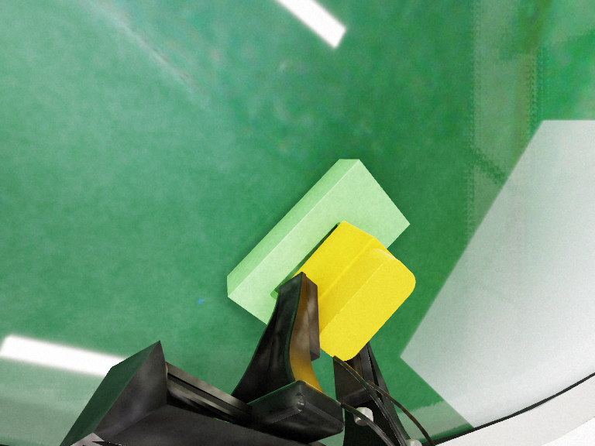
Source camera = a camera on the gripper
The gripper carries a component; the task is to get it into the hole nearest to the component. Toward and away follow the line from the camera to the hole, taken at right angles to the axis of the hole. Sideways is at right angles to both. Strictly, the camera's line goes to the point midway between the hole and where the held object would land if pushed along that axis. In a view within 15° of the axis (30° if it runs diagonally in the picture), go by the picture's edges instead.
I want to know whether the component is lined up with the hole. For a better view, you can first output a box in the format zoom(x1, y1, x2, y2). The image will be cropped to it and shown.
zoom(230, 130, 450, 350)
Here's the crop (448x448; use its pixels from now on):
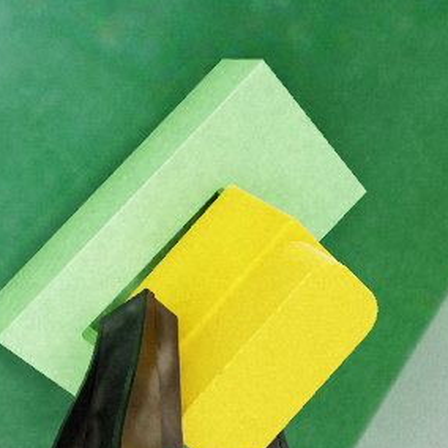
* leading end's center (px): (198, 280)
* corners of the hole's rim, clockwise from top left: (221, 185), (283, 251), (151, 391), (79, 335)
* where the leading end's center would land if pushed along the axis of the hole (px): (197, 279)

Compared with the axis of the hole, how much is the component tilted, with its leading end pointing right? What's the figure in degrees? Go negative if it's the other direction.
0.5

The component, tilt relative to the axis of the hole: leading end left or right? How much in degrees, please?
right, 0.5°

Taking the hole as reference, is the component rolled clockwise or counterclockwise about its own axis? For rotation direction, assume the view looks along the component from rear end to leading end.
counterclockwise

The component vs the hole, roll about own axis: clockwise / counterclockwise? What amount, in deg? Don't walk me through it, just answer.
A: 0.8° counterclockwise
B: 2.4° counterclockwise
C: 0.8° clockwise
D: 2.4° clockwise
B
